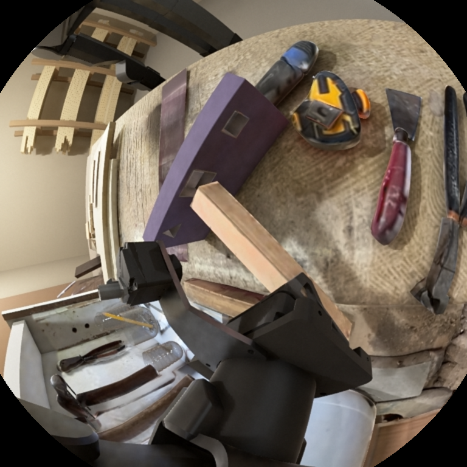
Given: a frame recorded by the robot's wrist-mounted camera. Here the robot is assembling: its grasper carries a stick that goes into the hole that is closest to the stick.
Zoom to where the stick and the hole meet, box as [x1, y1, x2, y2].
[140, 150, 260, 270]
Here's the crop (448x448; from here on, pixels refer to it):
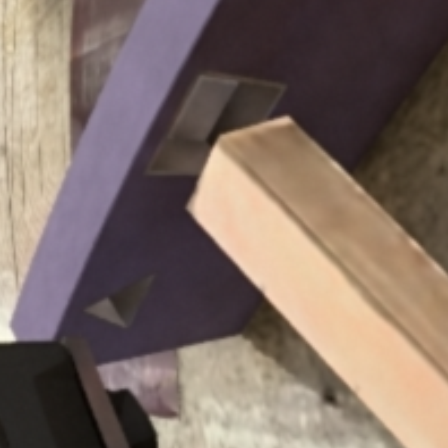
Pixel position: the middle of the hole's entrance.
(216, 127)
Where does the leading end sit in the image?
(237, 161)
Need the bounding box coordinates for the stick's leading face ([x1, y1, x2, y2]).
[186, 116, 287, 208]
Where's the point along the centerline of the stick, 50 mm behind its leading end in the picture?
(364, 294)
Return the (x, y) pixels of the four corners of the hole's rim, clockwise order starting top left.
(200, 75), (282, 88), (231, 171), (149, 170)
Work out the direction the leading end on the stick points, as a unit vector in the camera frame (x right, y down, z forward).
[-0.68, -0.72, 0.16]
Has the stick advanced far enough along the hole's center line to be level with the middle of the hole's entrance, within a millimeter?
No
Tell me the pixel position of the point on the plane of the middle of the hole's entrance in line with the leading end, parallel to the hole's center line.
(212, 131)
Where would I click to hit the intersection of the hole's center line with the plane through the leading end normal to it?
(242, 157)
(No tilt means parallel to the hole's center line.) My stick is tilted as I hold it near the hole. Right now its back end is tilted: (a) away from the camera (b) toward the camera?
a
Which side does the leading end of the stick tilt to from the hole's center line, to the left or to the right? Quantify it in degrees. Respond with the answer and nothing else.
Left, 3°
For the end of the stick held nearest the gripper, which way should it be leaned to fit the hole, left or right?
left
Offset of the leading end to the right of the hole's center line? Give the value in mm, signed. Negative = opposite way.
-1.8
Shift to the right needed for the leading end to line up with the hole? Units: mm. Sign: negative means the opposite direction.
1.8
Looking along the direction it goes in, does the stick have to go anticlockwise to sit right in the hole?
No
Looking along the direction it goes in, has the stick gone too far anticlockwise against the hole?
Yes
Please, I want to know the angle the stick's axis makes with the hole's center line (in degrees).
11°
